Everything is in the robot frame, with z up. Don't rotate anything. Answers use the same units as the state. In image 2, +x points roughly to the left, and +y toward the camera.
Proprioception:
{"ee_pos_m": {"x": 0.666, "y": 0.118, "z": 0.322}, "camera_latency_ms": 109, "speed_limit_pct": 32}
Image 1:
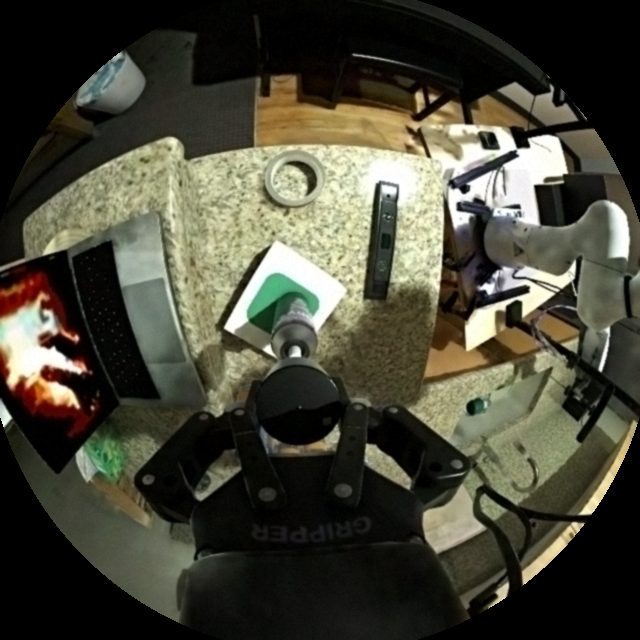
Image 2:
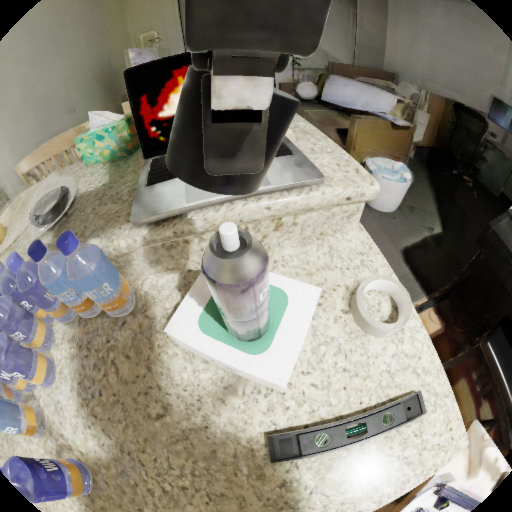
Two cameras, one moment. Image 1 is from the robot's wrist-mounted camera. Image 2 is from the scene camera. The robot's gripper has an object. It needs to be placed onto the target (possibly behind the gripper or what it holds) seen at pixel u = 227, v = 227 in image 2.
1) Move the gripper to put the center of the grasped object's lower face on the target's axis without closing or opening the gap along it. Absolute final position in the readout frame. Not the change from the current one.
{"x": 0.666, "y": 0.118, "z": 0.322}
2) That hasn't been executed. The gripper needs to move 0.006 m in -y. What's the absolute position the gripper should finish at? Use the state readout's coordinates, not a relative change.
{"x": 0.666, "y": 0.112, "z": 0.322}
